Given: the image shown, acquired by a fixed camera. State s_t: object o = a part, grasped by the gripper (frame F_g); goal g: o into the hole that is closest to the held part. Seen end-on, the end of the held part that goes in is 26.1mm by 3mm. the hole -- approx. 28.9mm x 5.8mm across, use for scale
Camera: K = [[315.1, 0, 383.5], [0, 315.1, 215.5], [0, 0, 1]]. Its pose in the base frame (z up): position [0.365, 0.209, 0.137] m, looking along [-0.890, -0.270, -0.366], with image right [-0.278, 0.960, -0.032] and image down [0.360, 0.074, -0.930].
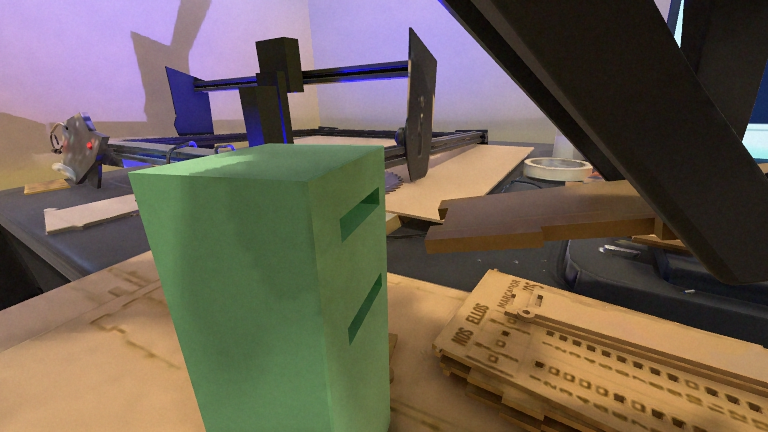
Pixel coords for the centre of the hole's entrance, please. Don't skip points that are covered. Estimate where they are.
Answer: [362, 210]
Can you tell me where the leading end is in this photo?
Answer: [435, 222]
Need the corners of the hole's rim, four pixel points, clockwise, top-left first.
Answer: [339, 219], [379, 186], [379, 204], [341, 244]
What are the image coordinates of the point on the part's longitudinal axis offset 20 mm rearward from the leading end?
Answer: [532, 214]
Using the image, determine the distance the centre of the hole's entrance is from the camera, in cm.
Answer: 8.2 cm
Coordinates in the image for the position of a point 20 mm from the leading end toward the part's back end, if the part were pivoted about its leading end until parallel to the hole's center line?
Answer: [532, 230]
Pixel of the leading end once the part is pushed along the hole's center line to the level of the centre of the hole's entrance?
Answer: [354, 216]
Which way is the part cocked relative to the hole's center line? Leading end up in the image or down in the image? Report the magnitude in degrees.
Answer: down, 9.7°
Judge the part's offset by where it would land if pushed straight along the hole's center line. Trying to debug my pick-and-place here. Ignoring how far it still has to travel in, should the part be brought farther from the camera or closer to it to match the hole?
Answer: Farther
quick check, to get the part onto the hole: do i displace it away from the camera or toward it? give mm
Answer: away from the camera, 5.7 mm
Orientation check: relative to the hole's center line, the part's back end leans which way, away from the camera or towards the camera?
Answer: towards
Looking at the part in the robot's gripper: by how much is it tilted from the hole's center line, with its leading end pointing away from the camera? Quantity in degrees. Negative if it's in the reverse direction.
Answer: 4.6
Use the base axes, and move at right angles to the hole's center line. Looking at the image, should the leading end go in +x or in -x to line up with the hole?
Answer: -x
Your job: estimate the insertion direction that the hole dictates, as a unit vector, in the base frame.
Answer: [0.00, -1.00, 0.00]
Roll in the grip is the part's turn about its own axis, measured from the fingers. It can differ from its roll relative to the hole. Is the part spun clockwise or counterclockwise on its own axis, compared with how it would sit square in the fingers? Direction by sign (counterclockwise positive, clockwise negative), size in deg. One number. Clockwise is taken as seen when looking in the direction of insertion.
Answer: -1.1
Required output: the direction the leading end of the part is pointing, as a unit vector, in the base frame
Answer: [-0.01, -0.98, -0.19]
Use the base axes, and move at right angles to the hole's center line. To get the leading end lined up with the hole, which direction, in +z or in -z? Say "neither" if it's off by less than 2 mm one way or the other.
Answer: neither
